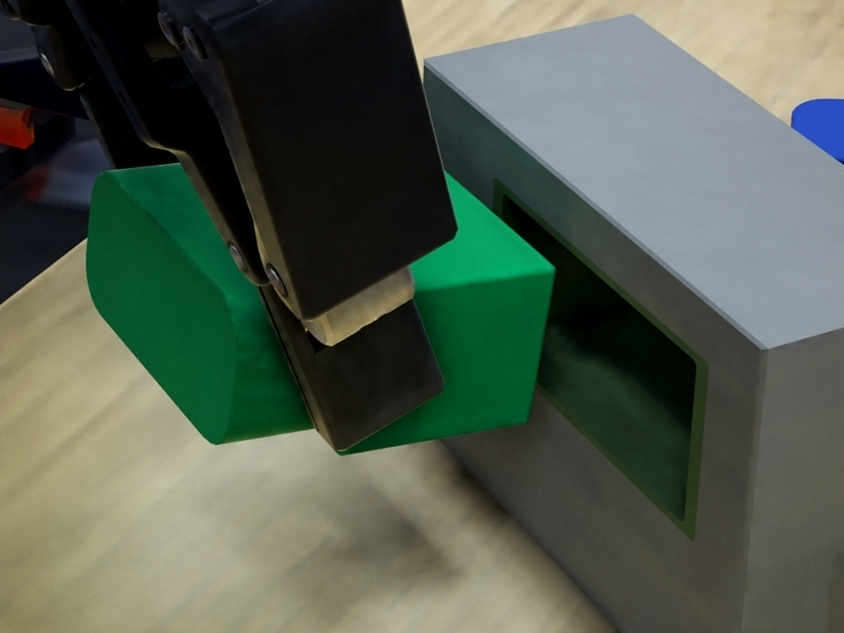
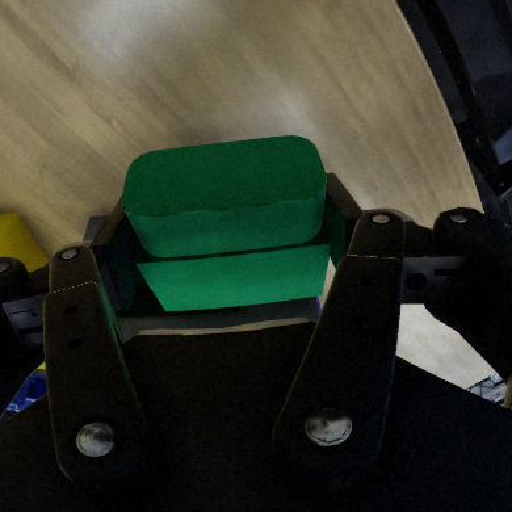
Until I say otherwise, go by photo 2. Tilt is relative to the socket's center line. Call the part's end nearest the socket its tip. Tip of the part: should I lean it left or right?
Left.
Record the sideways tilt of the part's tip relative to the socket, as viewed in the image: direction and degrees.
Right, 3°
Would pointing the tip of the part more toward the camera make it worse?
No
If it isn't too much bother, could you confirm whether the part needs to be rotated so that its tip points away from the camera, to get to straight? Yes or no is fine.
No
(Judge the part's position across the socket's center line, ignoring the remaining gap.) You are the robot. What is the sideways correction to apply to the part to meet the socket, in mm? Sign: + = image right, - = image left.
-32.5 mm
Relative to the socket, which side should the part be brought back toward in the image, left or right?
Left
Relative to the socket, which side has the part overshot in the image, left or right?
Right
